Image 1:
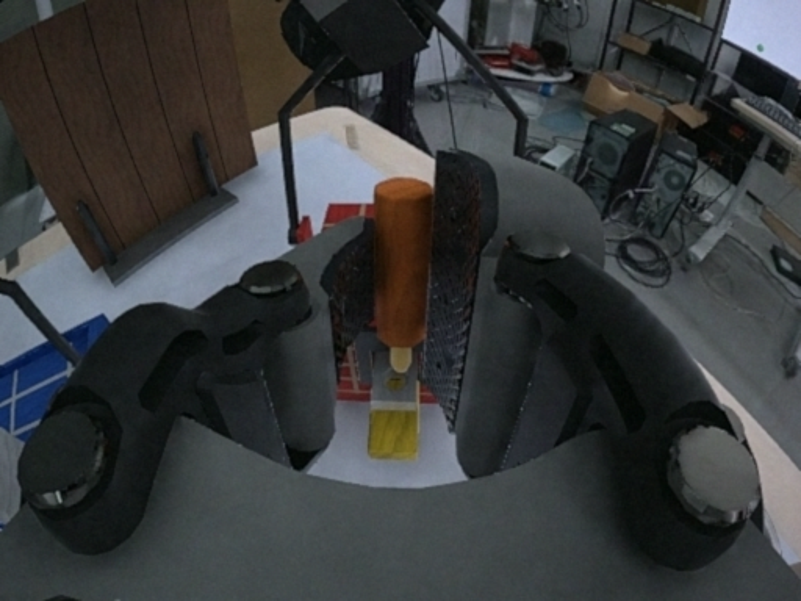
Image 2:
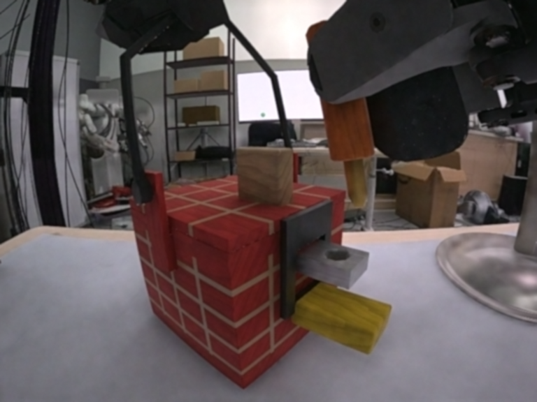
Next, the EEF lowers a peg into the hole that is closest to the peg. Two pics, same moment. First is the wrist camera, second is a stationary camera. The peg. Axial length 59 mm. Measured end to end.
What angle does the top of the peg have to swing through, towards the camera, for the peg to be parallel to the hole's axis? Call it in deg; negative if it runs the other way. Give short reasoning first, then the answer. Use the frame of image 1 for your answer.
Bottom at [400, 369]
50 mm back along its center line: [403, 222]
If it were straight, that would be at [403, 247]
The difference has a component of 28.7 px farther from the camera
At about 2.94 px/mm, that's 28.7 / 2.94 = 9.8 mm
Its top leans asin(9.8 / 50) = 11° that way, so its bottom points closer to the camera
Answer: +11

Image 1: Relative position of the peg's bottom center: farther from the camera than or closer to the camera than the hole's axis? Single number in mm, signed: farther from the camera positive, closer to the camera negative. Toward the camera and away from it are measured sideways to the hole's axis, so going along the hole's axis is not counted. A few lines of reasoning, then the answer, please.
Image 1: bottom at [400, 369], hole at [394, 379]
Image 2: bottom at [359, 206], hole at [336, 254]
Let g be the gap along the axis, d the offset away from image 1's camera, and s the offset to the right in image 1
s ≈ 1.9 mm
In image 1 it looks 3.1 mm out along the axis: 0.48 g + 0.88 d - 0.01 s = 3.1
In image 2 it looks 15.2 mm out along the axis: 0.9 g + 0.18 d + 0.4 s = 15.2
Solving: g = 17.2 mm, d = -5.8 mm
Answer: -5.8
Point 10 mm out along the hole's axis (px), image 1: [394, 364]
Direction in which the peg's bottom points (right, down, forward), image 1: [-0.01, 0.78, 0.62]
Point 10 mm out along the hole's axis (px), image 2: [339, 226]
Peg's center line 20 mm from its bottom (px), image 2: [350, 143]
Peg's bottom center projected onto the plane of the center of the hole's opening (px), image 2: [354, 256]
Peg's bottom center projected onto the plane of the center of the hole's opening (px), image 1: [400, 394]
